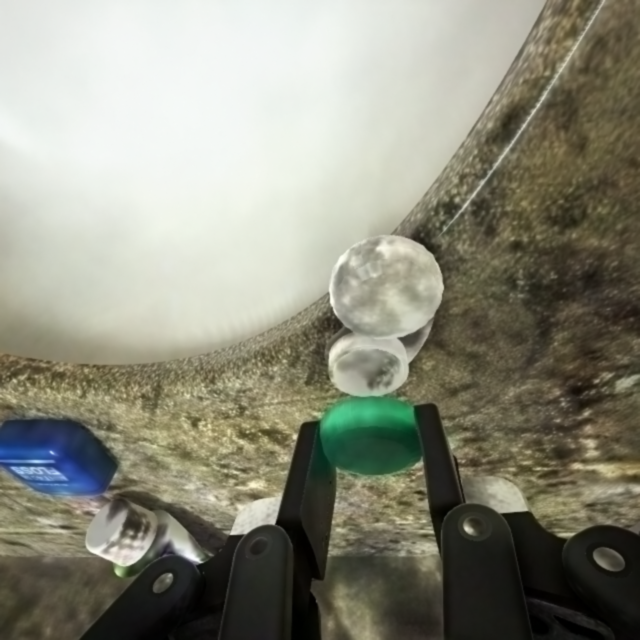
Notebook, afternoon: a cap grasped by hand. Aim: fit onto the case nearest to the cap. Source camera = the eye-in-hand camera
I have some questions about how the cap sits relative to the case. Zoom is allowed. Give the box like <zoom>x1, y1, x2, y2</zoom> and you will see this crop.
<zoom>250, 330, 440, 520</zoom>
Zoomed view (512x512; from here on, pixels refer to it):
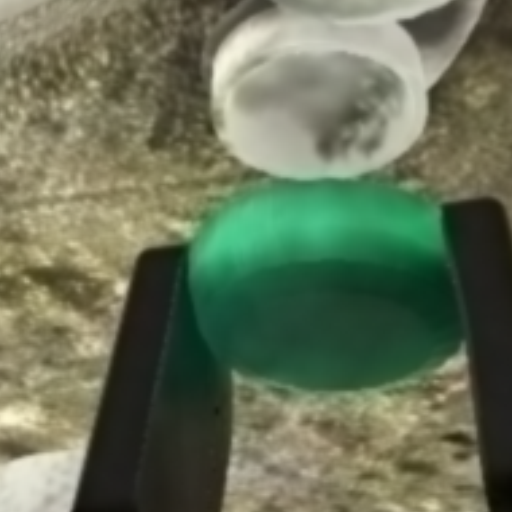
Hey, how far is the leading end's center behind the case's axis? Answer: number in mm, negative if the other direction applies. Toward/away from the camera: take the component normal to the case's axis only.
3.7
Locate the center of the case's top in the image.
(318, 117)
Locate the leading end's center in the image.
(327, 259)
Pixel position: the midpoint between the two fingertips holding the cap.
(332, 287)
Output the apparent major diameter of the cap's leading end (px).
281 px
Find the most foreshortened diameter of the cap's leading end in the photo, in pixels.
154 px
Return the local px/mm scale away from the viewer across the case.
5.1
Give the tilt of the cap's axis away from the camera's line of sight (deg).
58°
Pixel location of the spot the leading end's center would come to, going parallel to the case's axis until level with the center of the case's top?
(318, 135)
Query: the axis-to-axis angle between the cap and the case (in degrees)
1°
